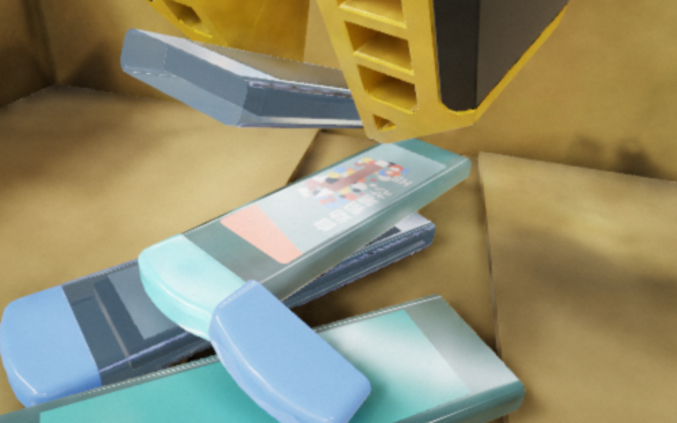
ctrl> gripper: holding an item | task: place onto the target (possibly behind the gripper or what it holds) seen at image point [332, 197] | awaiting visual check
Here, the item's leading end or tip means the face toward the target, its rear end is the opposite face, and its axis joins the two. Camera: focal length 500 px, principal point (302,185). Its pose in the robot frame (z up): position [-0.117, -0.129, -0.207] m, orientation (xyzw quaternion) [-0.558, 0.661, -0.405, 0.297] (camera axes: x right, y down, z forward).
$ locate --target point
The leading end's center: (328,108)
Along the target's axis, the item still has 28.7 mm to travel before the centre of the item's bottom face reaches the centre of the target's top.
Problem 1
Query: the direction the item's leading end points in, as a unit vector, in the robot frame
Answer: [-0.13, 0.28, -0.95]

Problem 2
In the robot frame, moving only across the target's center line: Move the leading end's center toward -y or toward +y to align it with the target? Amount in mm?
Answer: -y, 4.8 mm

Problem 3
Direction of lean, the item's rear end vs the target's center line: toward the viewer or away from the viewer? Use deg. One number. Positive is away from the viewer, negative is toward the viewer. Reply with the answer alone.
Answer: 12

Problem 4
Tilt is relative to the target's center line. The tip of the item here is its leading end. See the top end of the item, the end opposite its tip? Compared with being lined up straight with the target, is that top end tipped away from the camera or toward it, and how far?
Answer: Away from the camera, 12 degrees.

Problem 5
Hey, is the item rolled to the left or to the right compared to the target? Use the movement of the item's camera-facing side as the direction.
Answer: Right

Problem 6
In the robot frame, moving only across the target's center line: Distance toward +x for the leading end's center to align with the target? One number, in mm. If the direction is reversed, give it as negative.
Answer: 4.2

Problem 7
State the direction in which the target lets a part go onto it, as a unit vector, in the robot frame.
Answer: [0.00, 0.00, -1.00]

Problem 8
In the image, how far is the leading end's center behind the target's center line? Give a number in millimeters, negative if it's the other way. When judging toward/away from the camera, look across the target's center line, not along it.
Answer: -5.4

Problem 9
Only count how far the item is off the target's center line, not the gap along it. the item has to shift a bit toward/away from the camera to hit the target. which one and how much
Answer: away, 5.4 mm

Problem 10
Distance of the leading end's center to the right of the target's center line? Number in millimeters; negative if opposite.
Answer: -3.4

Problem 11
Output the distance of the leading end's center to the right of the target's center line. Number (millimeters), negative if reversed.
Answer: -3.4

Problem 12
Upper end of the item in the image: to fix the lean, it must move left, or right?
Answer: left

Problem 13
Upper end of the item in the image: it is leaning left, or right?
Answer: right

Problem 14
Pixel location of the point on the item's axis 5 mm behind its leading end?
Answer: (334,89)

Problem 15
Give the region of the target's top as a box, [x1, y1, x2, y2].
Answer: [142, 132, 463, 315]

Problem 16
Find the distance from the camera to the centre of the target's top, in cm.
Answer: 14.3 cm

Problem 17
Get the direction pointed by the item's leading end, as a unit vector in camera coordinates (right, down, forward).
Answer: [-0.30, 0.90, 0.31]

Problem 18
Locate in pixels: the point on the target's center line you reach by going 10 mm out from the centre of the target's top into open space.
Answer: (335,166)

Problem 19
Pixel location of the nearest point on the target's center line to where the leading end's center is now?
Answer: (342,102)

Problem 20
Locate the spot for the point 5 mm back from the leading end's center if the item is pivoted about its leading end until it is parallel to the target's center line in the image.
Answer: (330,89)

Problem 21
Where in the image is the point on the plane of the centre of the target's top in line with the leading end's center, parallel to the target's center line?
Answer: (319,206)

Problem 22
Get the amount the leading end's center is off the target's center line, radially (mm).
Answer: 6.4 mm
